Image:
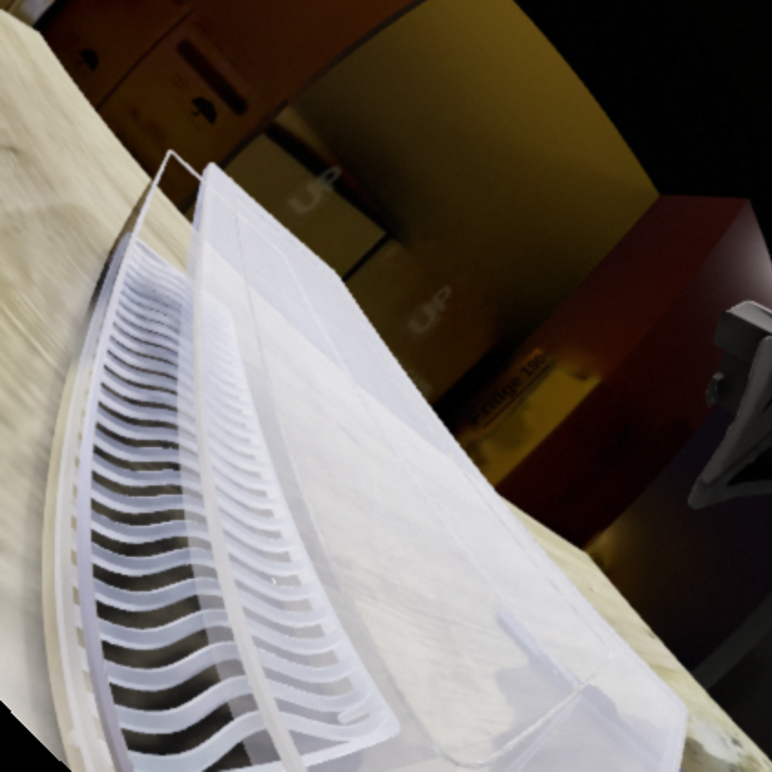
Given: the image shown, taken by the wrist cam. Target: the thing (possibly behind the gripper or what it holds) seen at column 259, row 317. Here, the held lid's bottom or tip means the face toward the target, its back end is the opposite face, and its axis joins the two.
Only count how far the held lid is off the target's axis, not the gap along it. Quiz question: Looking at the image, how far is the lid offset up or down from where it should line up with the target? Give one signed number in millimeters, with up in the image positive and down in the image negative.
-27.3 mm

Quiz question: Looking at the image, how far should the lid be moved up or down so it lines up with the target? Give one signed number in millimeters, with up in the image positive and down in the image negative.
+27.3 mm

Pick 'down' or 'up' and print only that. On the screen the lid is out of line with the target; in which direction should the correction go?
up

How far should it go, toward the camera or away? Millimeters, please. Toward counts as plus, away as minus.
-7.1 mm

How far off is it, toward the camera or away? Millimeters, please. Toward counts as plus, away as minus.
+7.1 mm

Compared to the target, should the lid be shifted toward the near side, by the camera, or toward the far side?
Toward the far side, 7.1 mm.
